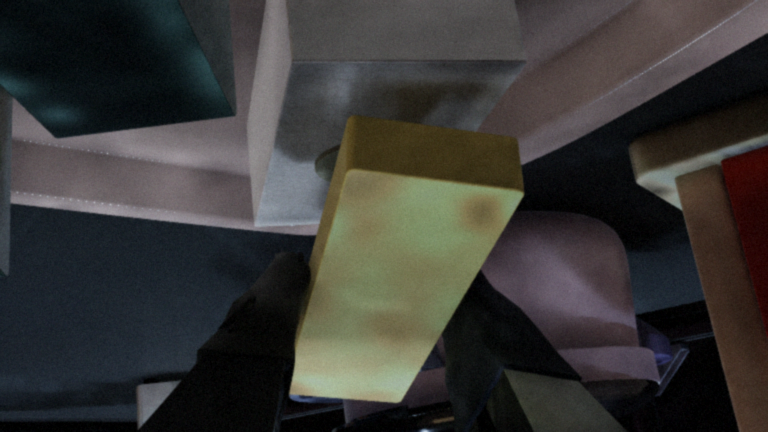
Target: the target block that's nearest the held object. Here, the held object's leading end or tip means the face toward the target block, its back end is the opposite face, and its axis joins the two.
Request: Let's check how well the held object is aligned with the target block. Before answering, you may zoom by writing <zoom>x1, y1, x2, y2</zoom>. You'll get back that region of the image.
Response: <zoom>200, 60, 570, 430</zoom>
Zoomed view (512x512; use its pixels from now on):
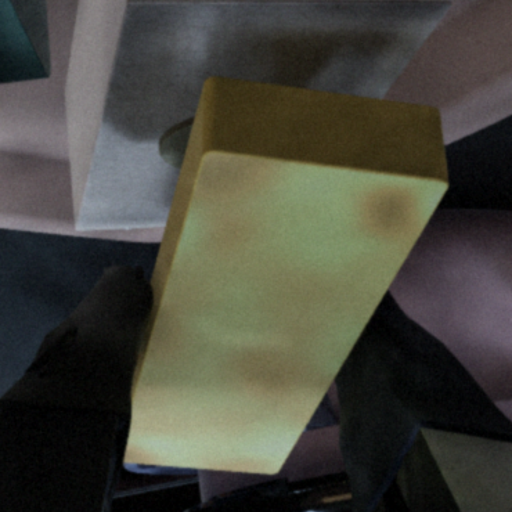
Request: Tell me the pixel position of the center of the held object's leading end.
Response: (249, 283)
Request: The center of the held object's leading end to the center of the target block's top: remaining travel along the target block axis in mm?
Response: 17.7 mm
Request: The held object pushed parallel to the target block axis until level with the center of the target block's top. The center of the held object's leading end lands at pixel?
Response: (232, 153)
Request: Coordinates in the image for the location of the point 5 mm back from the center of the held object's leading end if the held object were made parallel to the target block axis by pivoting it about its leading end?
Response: (253, 321)
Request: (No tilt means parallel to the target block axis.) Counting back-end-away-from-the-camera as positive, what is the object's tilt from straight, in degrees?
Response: -17 degrees
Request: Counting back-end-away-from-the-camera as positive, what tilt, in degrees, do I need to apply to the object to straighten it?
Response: 17 degrees
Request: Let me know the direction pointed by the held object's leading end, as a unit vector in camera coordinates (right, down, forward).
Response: [0.00, -0.82, 0.57]
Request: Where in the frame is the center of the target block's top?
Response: (232, 147)
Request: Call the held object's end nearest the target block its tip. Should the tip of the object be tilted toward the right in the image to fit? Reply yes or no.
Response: no
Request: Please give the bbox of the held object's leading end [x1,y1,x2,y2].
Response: [117, 73, 443, 416]
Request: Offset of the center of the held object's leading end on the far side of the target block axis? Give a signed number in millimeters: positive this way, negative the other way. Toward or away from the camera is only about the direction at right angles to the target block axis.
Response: 2.0
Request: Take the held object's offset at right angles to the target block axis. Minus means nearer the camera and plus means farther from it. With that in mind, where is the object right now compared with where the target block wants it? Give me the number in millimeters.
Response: +2.0 mm
